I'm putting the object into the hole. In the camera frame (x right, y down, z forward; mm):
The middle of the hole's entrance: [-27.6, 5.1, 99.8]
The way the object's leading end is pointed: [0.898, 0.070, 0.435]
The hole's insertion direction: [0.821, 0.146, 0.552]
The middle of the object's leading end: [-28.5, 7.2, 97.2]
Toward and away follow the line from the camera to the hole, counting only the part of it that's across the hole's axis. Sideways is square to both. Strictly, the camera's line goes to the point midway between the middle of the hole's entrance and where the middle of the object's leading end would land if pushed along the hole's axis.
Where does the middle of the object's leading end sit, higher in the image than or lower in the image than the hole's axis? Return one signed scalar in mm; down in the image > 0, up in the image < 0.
+2.4
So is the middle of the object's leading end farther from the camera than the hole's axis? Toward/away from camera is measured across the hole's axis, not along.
no
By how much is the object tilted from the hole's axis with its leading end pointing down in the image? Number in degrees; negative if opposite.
-4
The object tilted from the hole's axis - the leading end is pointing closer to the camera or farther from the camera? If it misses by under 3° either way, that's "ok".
closer
